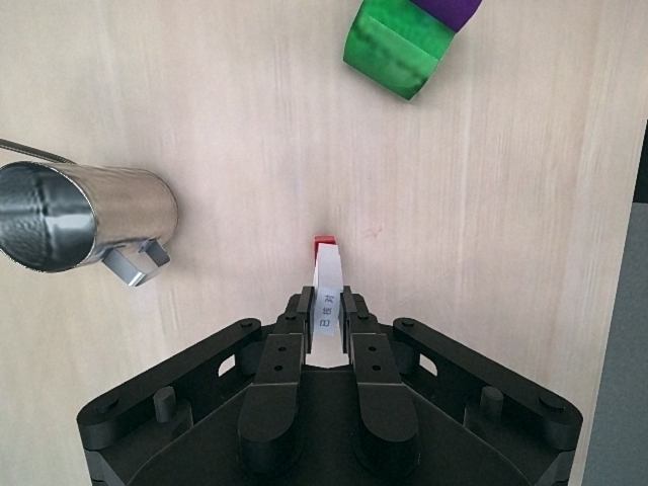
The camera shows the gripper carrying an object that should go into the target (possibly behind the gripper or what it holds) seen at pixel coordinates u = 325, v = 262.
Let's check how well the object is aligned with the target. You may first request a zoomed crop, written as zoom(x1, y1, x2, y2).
zoom(250, 220, 370, 340)
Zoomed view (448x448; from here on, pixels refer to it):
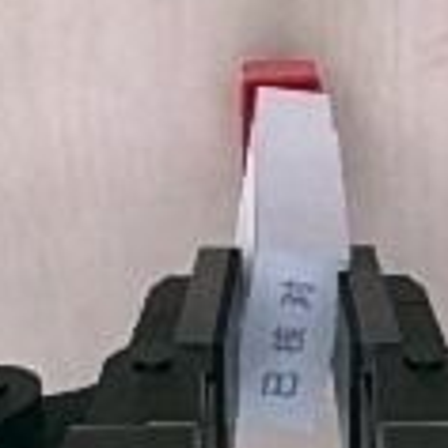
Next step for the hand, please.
Swing the object's rear end 11.0° towards the camera, pivoting on its leading end. Roll it 9.2° counterclockwise, as seen from its rear end. Then push it straight in.
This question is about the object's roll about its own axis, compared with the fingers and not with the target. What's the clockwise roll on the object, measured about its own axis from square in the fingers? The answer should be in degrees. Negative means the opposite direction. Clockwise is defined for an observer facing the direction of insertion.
8.5
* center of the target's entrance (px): (283, 159)
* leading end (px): (281, 163)
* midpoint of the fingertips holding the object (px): (287, 319)
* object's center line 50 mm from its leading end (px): (285, 299)
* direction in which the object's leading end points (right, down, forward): [-0.01, -0.38, 0.92]
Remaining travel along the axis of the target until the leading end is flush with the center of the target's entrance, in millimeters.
Hard to tell at this size: roughly 0 to 21 mm. A closer look would help.
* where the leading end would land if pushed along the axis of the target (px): (281, 158)
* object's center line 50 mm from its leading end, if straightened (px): (286, 247)
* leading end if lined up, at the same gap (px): (283, 165)
